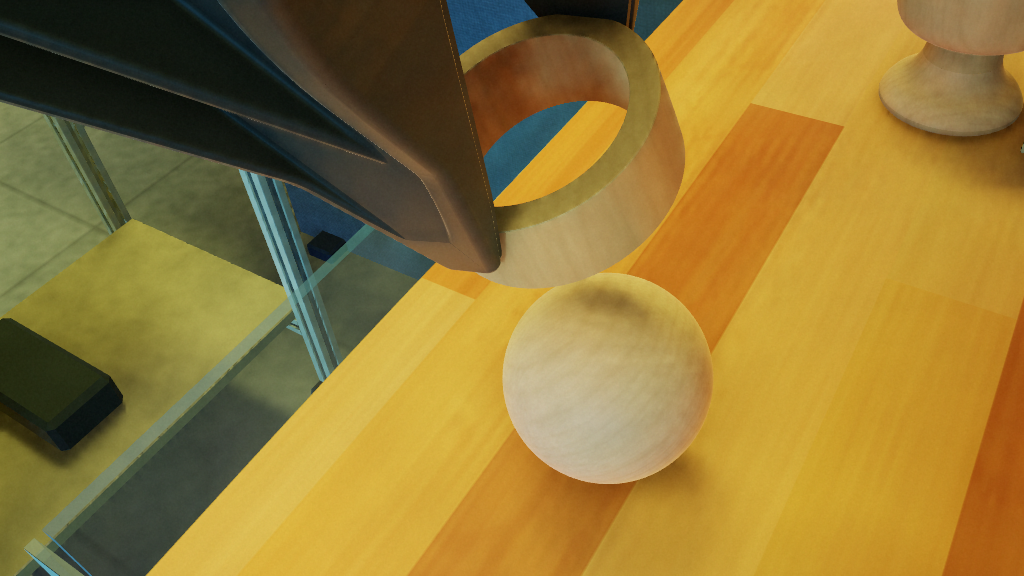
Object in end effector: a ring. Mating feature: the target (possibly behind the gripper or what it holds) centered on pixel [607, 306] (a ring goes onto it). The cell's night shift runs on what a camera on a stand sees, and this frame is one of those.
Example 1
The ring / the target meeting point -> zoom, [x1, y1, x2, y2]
[310, 30, 710, 430]
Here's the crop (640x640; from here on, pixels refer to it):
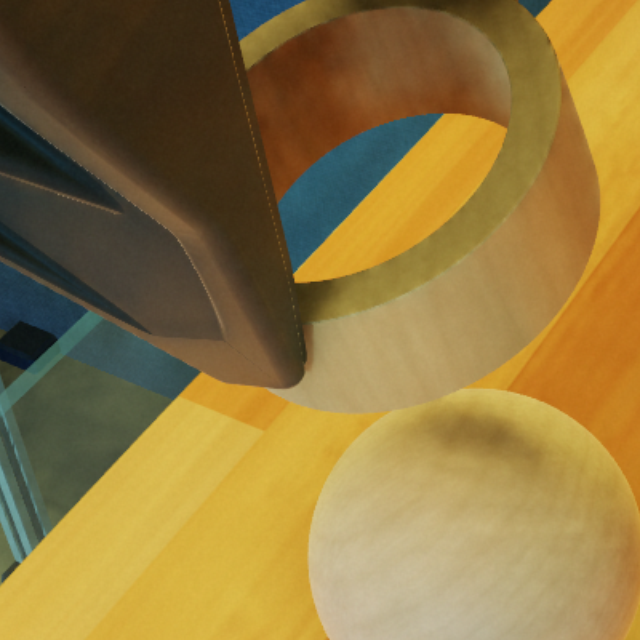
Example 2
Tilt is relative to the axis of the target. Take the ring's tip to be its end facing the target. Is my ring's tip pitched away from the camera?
Yes.
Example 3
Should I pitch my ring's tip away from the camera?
No.
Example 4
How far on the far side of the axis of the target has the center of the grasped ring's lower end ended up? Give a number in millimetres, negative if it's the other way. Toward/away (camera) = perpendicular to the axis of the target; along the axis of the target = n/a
4.1
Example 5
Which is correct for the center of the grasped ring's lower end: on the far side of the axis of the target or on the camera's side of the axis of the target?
far side
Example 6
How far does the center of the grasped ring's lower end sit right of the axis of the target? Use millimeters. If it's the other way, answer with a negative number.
-7.7
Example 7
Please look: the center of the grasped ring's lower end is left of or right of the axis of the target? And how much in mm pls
7.7 mm left
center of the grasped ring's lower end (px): x=397, y=237
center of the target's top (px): x=475, y=441
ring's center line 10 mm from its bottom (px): x=362, y=174
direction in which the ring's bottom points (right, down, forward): [0.38, 0.49, 0.78]
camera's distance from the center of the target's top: 15.2 cm
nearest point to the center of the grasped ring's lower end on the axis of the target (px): x=476, y=260
